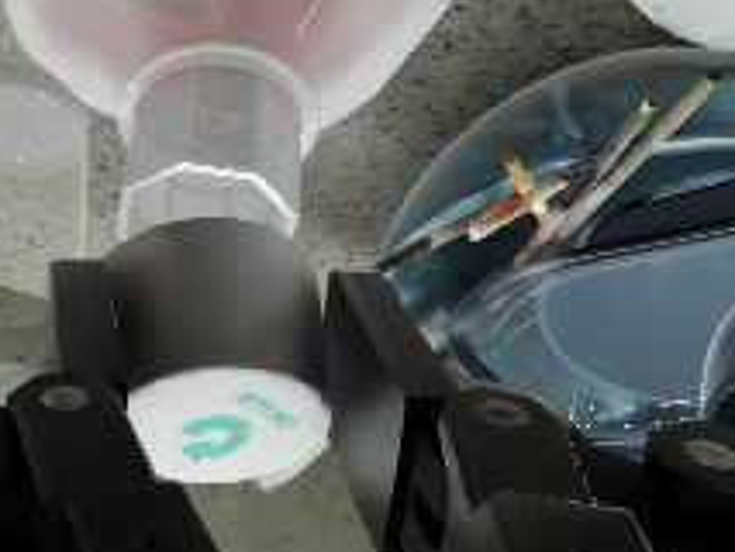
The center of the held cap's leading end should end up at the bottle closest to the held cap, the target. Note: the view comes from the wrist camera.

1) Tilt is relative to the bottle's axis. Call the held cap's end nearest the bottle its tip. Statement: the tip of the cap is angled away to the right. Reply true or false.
false

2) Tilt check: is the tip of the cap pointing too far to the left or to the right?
left
